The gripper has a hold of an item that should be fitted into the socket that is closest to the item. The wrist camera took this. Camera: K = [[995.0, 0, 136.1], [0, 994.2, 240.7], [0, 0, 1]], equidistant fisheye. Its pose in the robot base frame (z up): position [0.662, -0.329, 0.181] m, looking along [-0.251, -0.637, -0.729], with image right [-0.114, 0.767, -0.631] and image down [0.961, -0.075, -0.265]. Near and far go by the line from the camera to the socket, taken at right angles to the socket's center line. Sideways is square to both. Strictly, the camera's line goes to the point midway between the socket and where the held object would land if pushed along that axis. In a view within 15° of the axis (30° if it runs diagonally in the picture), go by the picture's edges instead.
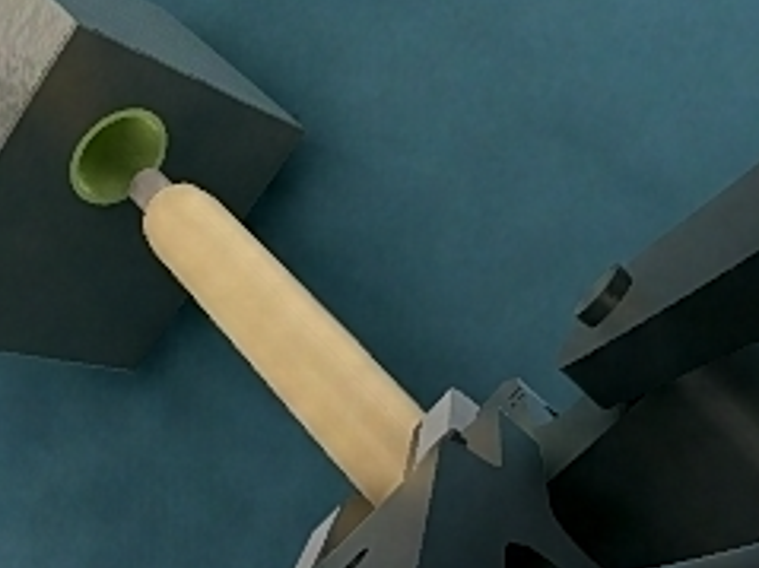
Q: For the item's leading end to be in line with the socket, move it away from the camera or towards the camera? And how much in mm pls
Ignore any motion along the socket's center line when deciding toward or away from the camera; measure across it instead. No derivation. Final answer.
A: Towards, 2.4 mm
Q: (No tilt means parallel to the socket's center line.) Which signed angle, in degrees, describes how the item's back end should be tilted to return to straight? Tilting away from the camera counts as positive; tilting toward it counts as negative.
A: -4°
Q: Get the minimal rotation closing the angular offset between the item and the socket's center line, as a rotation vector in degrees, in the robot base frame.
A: [3, -3, 0]
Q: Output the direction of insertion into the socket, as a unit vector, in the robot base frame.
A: [-0.67, -0.74, 0.00]
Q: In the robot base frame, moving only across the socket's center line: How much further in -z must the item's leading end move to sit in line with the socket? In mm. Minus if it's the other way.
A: -2.4
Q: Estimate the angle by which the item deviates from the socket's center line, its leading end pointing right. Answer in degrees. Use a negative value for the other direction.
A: -1
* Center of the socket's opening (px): (119, 157)
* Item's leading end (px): (142, 180)
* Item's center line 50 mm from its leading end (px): (342, 398)
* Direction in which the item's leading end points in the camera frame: [-0.53, -0.61, 0.59]
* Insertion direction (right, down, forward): [-0.49, -0.59, 0.64]
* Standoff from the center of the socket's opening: 4.6 mm
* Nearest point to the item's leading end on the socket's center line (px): (134, 173)
